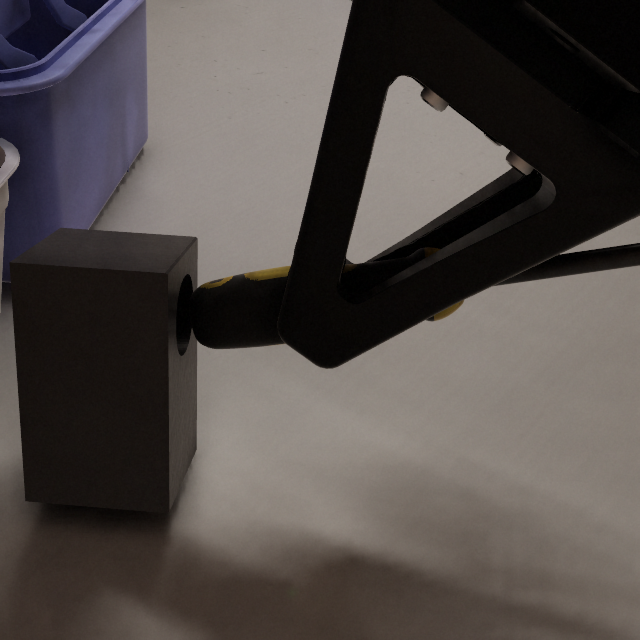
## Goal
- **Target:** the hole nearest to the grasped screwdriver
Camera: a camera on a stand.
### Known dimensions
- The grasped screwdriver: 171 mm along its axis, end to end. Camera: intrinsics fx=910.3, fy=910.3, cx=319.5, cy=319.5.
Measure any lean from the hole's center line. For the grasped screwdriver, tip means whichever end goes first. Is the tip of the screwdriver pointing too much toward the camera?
No
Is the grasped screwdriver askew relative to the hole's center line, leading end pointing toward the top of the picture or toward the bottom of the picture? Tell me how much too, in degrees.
down, 12.0°
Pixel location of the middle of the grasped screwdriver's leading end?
[192, 318]
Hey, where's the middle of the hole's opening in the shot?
[185, 314]
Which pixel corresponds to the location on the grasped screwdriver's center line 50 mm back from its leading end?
[406, 287]
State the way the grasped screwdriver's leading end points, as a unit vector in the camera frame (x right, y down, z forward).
[-0.98, 0.14, 0.13]
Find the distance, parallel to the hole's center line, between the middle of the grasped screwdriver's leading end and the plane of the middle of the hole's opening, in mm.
1.9 mm
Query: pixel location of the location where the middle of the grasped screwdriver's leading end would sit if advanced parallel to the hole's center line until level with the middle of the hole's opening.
[184, 317]
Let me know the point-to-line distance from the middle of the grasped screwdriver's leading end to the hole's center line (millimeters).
0.8 mm
